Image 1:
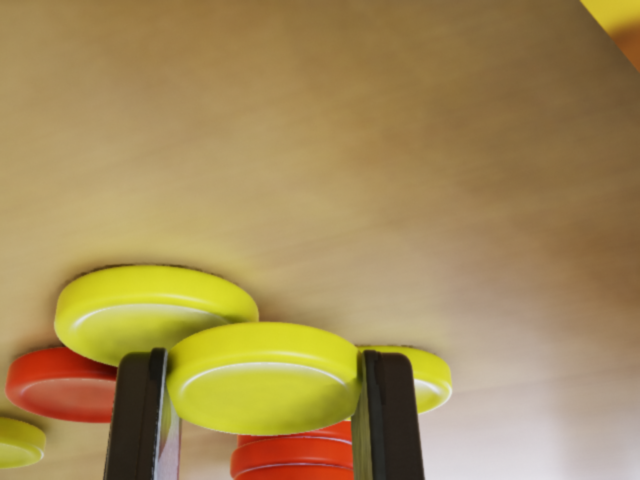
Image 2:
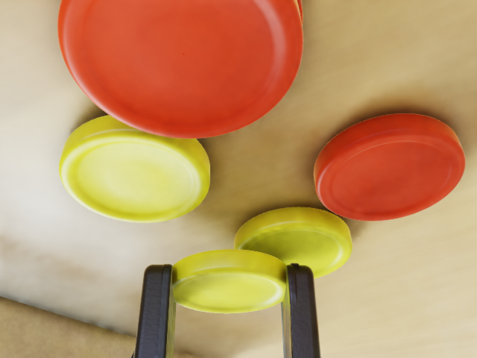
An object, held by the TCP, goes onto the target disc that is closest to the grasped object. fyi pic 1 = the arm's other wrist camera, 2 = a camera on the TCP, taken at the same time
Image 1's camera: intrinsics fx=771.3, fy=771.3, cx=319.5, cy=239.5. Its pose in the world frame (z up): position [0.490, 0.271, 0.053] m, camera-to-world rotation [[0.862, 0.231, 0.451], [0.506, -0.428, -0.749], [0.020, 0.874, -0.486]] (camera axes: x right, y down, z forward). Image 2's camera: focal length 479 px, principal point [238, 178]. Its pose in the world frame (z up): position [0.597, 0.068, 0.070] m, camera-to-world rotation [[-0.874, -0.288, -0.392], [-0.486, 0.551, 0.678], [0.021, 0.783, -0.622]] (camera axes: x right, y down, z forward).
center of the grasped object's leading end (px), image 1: [265, 366]
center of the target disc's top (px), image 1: [157, 340]
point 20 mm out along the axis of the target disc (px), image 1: [146, 468]
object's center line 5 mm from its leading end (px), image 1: [265, 396]
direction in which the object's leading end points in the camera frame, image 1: [-0.02, -0.83, 0.56]
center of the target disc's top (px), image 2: [293, 256]
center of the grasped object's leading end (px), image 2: [229, 273]
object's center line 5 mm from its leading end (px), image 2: [229, 292]
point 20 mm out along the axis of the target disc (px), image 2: [300, 329]
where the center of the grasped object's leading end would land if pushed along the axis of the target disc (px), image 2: [229, 258]
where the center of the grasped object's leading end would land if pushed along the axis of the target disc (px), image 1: [266, 339]

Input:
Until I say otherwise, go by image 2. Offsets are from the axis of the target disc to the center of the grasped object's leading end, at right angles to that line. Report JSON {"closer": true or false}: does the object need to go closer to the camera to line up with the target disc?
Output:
{"closer": false}

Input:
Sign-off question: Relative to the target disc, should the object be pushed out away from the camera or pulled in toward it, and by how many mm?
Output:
Out away from the camera, 1 mm

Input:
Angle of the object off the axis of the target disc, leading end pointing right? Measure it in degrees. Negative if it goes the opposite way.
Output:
0.4

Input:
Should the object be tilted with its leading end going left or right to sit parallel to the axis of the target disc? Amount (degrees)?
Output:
0.4° left

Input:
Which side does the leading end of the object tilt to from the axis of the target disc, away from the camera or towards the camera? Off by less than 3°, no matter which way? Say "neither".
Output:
towards

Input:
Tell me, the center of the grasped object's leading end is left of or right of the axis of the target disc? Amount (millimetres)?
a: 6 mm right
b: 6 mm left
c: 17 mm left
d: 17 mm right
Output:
c

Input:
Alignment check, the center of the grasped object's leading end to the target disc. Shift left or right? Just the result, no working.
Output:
right
